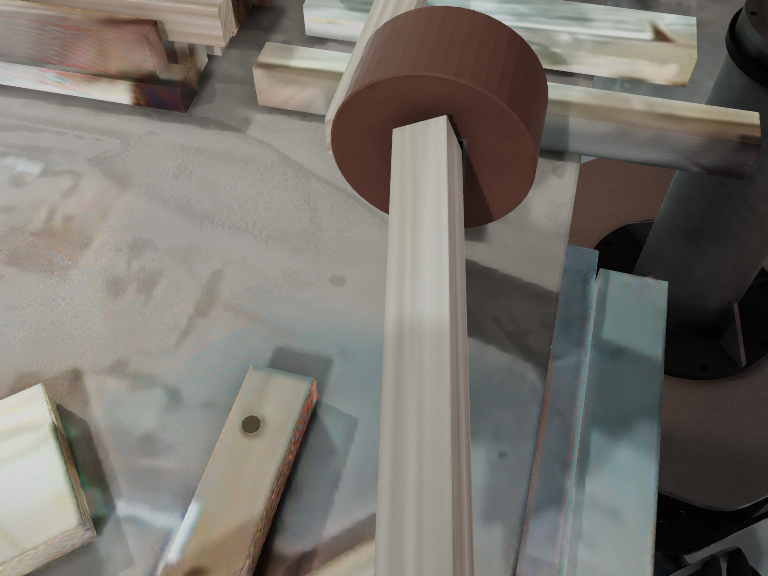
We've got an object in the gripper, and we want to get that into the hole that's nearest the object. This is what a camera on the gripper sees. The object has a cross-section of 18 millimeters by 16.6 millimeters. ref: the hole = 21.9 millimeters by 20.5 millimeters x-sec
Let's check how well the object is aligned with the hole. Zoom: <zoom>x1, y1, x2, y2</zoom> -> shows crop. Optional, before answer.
<zoom>310, 0, 620, 310</zoom>
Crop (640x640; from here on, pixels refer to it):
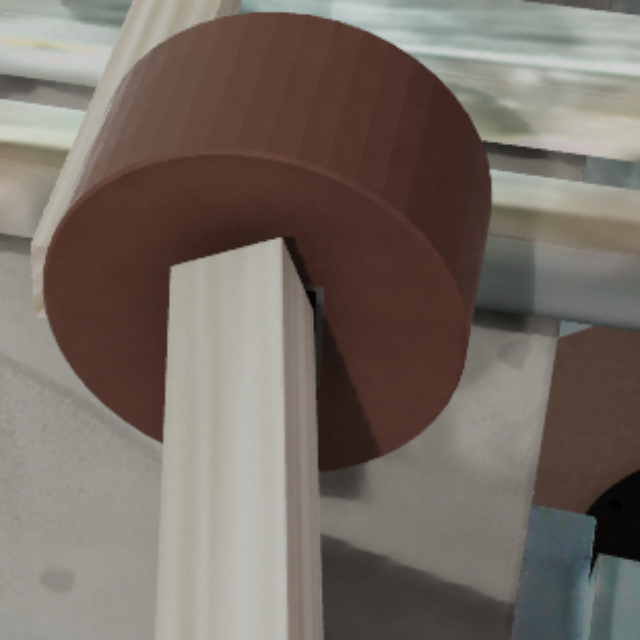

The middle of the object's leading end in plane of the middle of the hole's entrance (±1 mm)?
No

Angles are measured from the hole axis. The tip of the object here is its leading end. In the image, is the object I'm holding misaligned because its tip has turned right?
No

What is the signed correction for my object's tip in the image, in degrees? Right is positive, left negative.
12°

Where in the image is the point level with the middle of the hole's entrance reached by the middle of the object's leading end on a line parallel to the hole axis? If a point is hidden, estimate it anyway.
x=251, y=261

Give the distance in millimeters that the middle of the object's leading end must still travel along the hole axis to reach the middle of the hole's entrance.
6.4 mm

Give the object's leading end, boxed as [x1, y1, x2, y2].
[169, 235, 314, 337]

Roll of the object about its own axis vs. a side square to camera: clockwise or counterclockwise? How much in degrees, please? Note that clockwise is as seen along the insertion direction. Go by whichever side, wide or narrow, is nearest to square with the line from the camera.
19° counterclockwise

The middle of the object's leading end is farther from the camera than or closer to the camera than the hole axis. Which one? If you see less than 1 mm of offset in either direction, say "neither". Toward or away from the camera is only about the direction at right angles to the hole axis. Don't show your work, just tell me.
Closer

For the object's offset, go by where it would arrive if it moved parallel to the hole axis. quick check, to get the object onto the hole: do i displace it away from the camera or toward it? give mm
away from the camera, 14.6 mm

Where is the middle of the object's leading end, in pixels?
x=242, y=288

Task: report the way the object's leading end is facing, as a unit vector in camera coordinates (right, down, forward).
[0.04, -0.82, 0.57]

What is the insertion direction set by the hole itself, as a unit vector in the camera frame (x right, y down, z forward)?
[0.24, -0.78, 0.58]

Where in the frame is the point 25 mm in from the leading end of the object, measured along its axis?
x=242, y=409

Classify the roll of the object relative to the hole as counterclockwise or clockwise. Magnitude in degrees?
18° counterclockwise

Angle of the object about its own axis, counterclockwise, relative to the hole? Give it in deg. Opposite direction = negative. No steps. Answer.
18

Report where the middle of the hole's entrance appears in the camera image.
x=249, y=330
